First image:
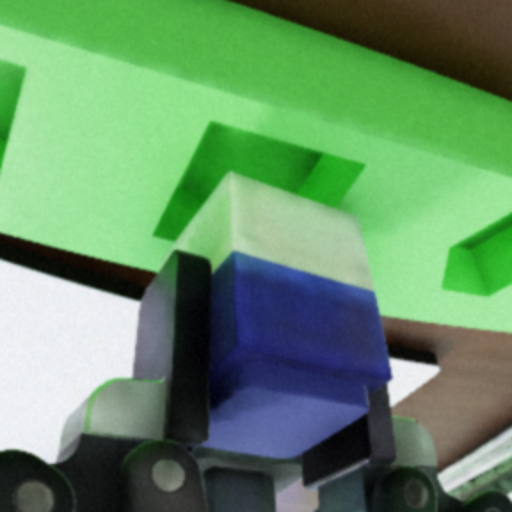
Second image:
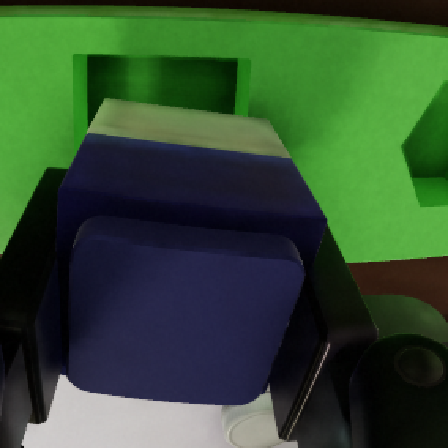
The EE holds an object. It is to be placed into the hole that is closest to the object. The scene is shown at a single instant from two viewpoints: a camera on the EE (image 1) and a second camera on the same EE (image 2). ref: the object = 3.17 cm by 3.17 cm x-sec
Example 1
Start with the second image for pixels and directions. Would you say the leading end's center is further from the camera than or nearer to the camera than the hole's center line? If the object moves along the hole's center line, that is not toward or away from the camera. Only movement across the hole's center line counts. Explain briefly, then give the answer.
The second image: leading end at x=175, y=183, hole at x=159, y=141
The first image: leading end at x=257, y=240, hole at x=256, y=202
Let g be the gap along the axis, d the offset away from the second image's camera, and s the offset to the right in the second image
s ≈ 3.3 mm
In the second image it looks 8.2 mm out along the axis: 0.33 g + 0.94 d - 0.05 s = 8.2
In the first image it looks 8.0 mm out along the axis: 0.72 g + 0.61 d + 0.32 s = 8.0
Solving: g = 3.0 mm, d = 7.8 mm
So: further
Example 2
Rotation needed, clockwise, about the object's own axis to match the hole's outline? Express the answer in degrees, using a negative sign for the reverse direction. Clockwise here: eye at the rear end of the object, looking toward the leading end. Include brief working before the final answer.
Across its leading end, its midline runs from x=97, y=173 to x=253, y=192
Matched to the hole, that would run from x=96, y=180 to x=254, y=185
So it's rolled about 6° clockwise
So: -6
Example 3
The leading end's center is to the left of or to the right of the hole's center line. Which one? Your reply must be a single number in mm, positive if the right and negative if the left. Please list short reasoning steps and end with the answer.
Leading end at x=175, y=183, hole at x=159, y=141
Gap along the axis ≈ 3.0 mm
Pushed straight in, it lands at x=175, y=177
Its miss has a component of 16.5 px to the right
Scale that way ≈ 4.94 px/mm
Offset = 16.5 / 4.94 = 3.3 mm
So: +3.3
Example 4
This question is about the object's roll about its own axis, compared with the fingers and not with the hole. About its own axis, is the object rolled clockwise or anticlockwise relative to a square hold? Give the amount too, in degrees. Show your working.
Across its leading end, its midline runs from x=97, y=173 to x=253, y=192
Square in the fingers, that would run from x=96, y=177 to x=253, y=188
So it's rolled about 3° clockwise
So: 3 degrees clockwise
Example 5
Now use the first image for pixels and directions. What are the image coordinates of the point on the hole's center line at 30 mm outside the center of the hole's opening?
x=269, y=322
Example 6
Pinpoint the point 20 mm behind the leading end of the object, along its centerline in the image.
x=263, y=317
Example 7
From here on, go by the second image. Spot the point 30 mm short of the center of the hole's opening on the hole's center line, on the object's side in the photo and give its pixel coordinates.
x=155, y=210
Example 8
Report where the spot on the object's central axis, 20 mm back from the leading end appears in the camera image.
x=176, y=236
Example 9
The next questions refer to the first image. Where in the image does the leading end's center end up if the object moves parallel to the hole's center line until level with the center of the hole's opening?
x=255, y=229
